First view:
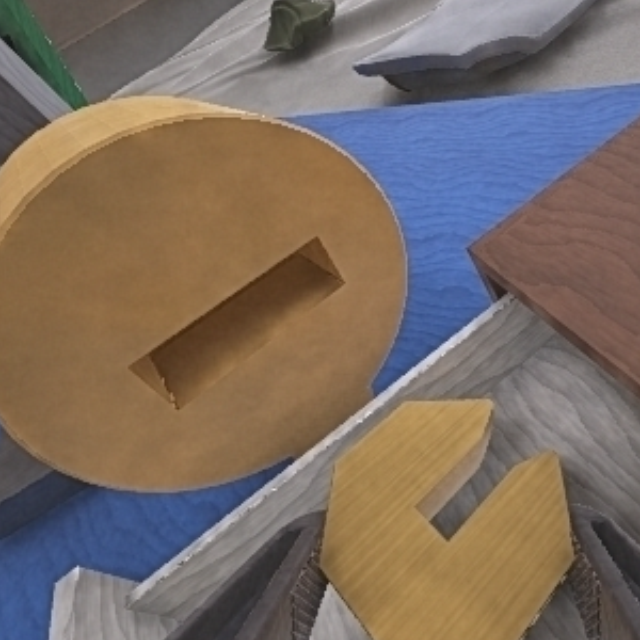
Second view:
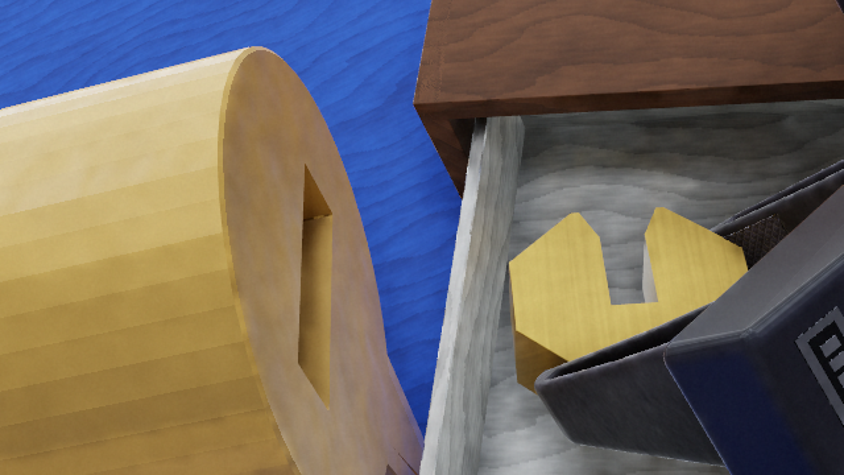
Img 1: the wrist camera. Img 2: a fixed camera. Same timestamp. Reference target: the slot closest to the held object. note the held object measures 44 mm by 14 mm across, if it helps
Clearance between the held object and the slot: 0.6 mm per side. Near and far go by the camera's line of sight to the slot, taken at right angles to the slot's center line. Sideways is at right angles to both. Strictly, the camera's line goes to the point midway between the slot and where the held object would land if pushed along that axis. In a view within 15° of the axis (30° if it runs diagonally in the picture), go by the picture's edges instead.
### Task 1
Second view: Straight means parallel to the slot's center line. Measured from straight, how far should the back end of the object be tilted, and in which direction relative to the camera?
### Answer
11.8°, toward the camera

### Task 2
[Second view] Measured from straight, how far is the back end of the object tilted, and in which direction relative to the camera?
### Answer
11.8°, away from the camera

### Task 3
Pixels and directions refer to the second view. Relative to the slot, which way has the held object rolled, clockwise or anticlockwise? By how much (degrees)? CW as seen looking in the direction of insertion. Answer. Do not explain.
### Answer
8.0° clockwise

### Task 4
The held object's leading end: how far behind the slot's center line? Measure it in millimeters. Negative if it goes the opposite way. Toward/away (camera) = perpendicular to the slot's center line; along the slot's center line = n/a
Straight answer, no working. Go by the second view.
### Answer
+21.1

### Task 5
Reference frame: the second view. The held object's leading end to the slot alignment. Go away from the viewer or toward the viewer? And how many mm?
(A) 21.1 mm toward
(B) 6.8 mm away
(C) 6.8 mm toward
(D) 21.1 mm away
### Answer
A
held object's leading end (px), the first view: [375, 445]
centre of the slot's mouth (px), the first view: [250, 319]
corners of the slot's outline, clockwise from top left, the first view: [126, 367], [317, 235], [345, 283], [178, 410]
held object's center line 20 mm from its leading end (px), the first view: [441, 511]
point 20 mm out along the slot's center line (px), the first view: [288, 359]
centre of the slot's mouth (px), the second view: [316, 283]
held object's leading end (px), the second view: [512, 322]
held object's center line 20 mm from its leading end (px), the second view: [620, 315]
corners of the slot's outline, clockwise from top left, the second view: [304, 162], [332, 213], [328, 411], [297, 363]
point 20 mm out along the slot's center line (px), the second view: [423, 260]
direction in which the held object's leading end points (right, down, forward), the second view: [-1.00, 0.07, 0.02]
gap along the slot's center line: 29.6 mm
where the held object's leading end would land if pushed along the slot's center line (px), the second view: [362, 352]
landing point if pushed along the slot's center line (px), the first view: [312, 381]

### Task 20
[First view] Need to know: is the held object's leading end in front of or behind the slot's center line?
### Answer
behind
